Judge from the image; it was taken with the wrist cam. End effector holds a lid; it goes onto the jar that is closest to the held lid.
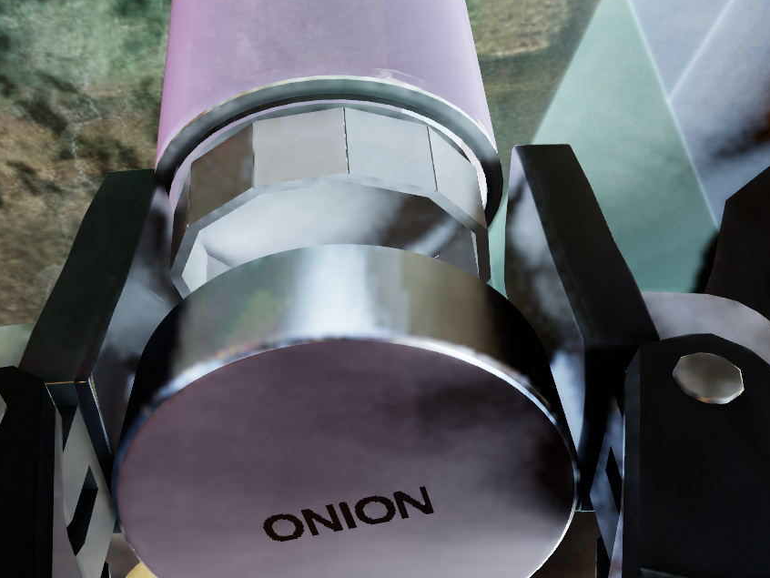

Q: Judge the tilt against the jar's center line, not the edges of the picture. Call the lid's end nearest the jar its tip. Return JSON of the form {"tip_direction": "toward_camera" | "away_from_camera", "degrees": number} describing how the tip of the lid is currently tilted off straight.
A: {"tip_direction": "away_from_camera", "degrees": 19}
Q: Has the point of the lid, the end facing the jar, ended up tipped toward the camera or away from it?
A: Away from it
